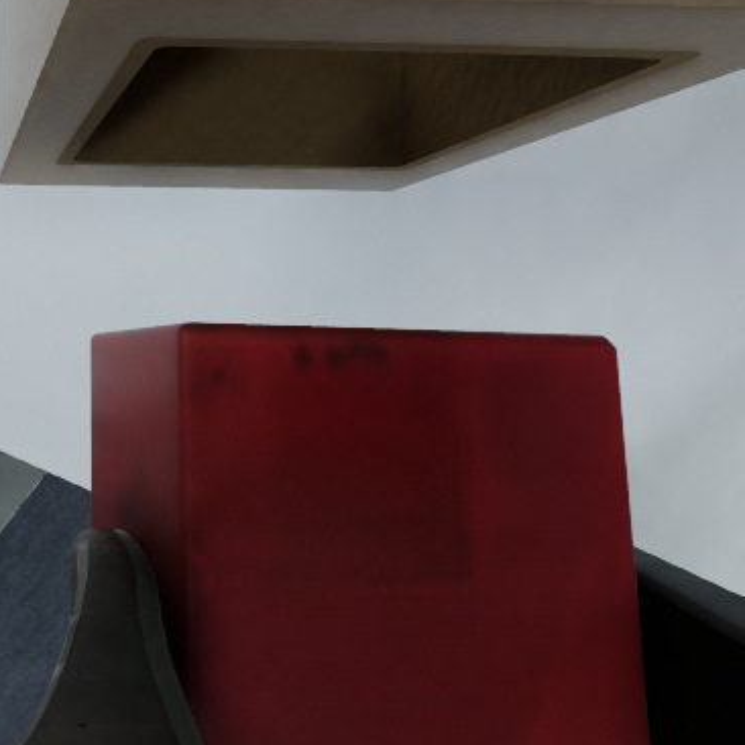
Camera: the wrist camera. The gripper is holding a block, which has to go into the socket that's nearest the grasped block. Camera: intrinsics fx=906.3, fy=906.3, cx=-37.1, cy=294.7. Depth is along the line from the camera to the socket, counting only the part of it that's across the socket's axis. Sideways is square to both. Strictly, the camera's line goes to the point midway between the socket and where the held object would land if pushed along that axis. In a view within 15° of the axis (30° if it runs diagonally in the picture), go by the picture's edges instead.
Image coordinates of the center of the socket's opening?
[306, 121]
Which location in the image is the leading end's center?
[309, 329]
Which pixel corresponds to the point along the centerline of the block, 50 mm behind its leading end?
[317, 717]
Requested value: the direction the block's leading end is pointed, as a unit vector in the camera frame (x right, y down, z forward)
[0.00, -1.00, 0.07]
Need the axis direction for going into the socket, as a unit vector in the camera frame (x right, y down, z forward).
[0.01, -1.00, 0.06]
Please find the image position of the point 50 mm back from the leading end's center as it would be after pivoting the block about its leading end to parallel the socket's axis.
[314, 717]
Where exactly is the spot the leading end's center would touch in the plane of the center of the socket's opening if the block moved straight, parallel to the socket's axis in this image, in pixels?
[306, 129]
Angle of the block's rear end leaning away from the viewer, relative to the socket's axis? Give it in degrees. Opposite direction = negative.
0
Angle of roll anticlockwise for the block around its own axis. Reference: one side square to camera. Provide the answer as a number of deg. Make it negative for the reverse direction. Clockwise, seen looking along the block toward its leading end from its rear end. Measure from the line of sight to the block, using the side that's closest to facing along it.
-24
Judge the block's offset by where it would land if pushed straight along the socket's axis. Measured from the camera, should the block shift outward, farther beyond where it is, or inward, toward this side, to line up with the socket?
Inward
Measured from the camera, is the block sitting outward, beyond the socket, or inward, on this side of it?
Outward
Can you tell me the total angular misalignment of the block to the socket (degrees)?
0°
